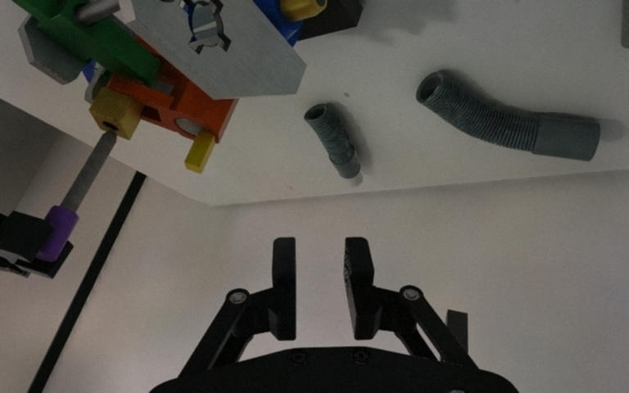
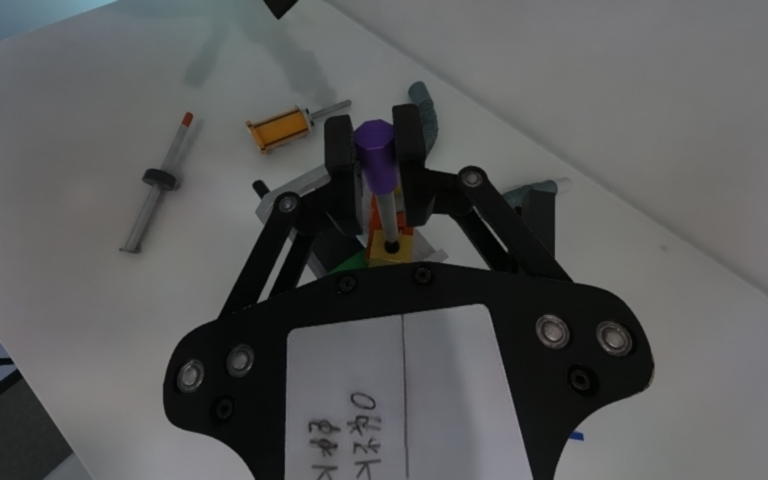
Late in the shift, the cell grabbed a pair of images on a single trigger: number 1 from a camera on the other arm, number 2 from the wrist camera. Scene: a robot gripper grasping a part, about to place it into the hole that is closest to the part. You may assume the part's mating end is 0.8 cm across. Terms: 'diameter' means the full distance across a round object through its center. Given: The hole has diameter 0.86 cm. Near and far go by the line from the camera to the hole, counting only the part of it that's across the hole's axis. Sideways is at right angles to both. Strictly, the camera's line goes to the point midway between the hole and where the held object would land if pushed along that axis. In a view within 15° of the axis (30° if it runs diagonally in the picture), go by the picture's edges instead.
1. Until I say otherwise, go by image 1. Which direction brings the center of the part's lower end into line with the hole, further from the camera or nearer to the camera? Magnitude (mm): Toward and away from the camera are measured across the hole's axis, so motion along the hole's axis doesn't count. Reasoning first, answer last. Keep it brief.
Image 1: leading end at [112, 132], hole at [109, 126]
Image 2: leading end at [391, 238], hole at [391, 246]
Let g be the gap along the axis, d the offset away from image 1's camera, and s the offset to the right in image 1
s ≈ 2.8 mm
In image 1 it looks 2.7 mm out along the axis: 0.95 g + 0.31 d = 2.7
In image 2 it looks -1.6 mm across the axis (right is positive): 0.98 d + 0.19 s = -1.6
Solving: g = 3.6 mm, d = -2.2 mm
Answer: 2.2 mm further

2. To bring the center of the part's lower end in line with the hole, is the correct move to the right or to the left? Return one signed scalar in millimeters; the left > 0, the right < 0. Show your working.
Leading end at [112, 132], hole at [109, 126]
Gap along the axis ≈ 3.5 mm
Pushed straight in, it lands at [115, 127]
Its miss has a component of 5.6 px to the right
Scale that way ≈ 1.98 px/mm
Offset = 5.6 / 1.98 = 2.8 mm
Answer: 2.8

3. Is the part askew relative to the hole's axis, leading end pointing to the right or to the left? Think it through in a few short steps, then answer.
Leading end at [112, 132]
50 mm back along its center line: [67, 208]
If it were straight, that would be at [69, 214]
The difference has a component of 3.8 px to the left
At about 2.19 px/mm, that's 3.8 / 2.19 = 1.7 mm
Its tail end leans asin(1.7 / 50) = 2° that way, so its leading end points to the right
Answer: right

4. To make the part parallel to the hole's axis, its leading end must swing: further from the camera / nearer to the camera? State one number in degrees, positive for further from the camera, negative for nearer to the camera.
-12
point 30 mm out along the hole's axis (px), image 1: [84, 173]
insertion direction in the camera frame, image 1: [0.30, -0.89, 0.34]
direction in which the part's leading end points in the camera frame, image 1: [0.21, -0.83, 0.52]
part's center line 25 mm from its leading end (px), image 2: [388, 216]
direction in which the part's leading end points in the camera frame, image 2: [0.10, 0.43, 0.89]
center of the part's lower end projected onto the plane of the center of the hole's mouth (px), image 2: [391, 240]
